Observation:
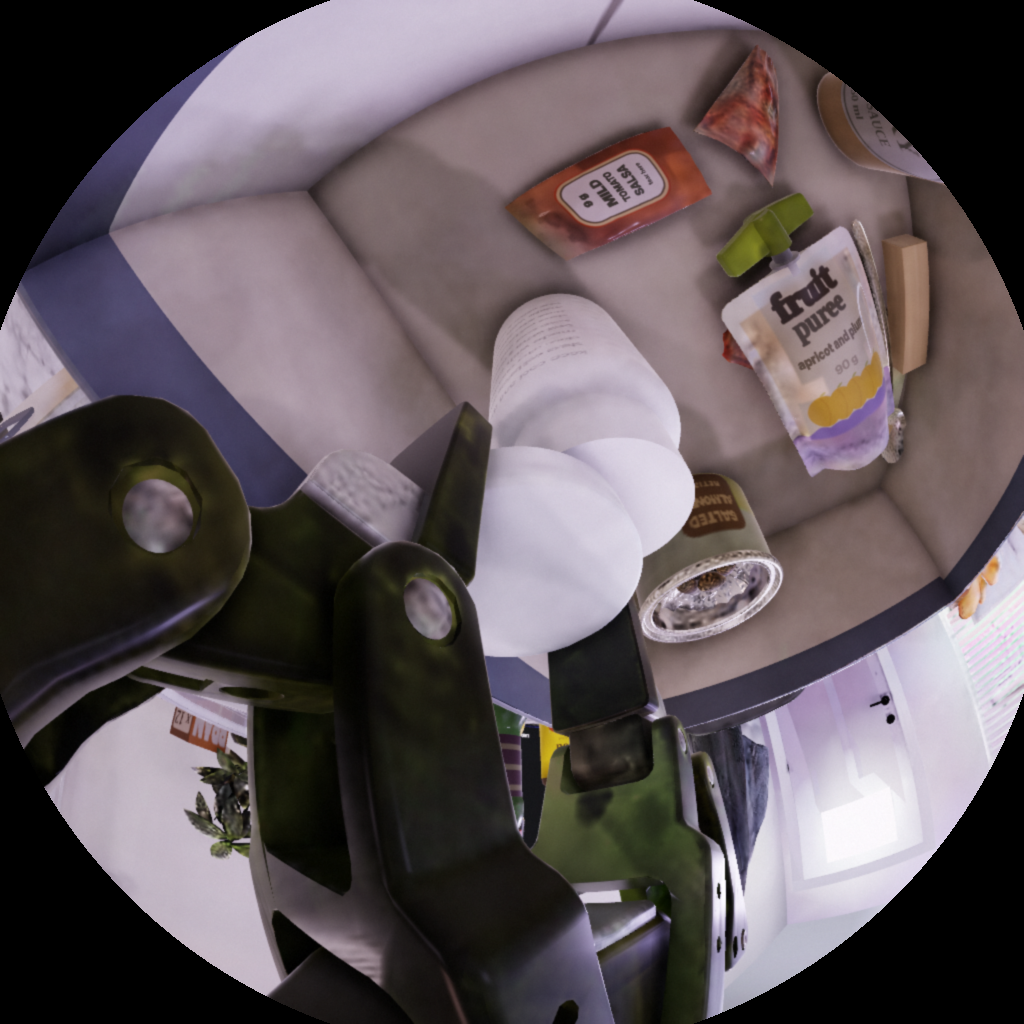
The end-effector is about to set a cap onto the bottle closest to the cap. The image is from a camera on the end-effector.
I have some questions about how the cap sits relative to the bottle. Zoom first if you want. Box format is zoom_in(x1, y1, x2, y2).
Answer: zoom_in(240, 260, 830, 850)
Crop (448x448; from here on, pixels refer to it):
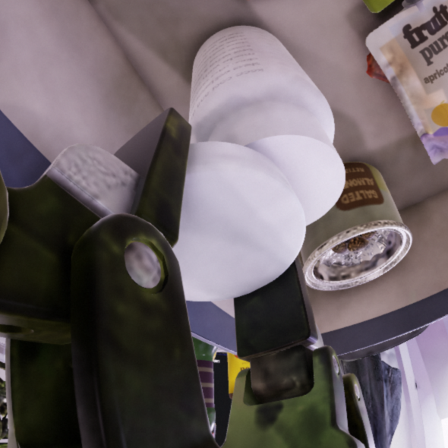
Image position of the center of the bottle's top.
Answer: (278, 194)
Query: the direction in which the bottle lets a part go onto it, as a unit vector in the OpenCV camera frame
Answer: [-0.01, -0.72, 0.70]
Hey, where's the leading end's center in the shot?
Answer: (209, 219)
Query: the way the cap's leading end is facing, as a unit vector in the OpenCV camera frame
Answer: [-0.07, -0.58, 0.81]
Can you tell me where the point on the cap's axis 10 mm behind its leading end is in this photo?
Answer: (212, 246)
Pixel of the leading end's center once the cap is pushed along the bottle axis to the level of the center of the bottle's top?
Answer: (208, 201)
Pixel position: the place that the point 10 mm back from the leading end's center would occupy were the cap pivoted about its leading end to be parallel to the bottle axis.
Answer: (209, 251)
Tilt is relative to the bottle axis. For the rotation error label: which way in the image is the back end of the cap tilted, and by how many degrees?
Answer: Right, 5°
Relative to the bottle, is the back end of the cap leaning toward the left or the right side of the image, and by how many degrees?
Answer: Toward the right side, 5 degrees
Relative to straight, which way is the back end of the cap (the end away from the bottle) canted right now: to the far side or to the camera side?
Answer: Camera side
